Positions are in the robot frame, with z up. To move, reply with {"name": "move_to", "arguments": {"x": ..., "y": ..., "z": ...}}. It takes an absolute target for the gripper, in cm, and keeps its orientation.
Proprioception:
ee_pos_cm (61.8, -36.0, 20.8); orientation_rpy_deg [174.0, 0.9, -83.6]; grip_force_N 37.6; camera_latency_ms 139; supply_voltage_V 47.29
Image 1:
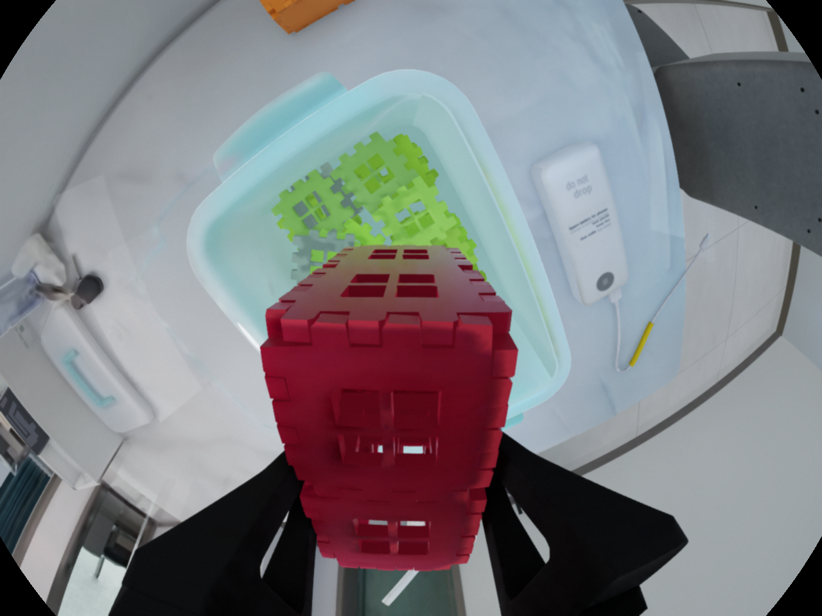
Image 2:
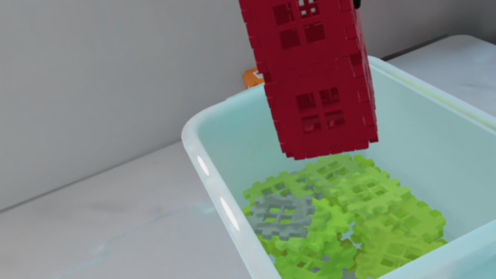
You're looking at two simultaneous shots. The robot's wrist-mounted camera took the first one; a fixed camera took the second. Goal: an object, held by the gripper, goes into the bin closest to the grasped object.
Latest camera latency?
139 ms
